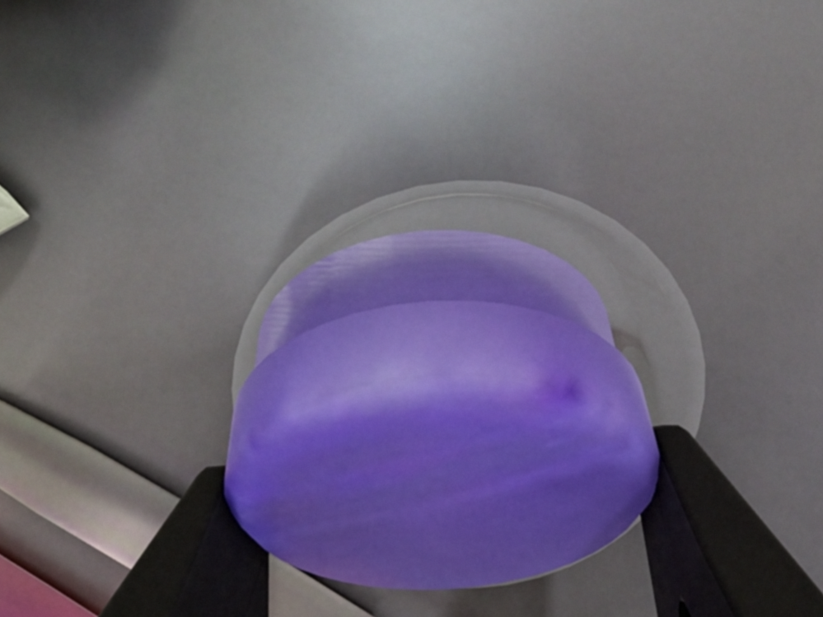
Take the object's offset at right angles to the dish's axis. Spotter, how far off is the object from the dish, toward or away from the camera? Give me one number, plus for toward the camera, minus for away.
+14 mm
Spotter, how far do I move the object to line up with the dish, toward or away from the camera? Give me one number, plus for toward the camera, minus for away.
-14 mm
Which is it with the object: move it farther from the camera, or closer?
Move it farther from the camera, 14 mm.
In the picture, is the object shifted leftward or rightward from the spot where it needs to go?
It's shifted leftward.
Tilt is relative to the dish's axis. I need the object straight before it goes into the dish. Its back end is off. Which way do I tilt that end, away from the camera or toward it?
Toward the camera.
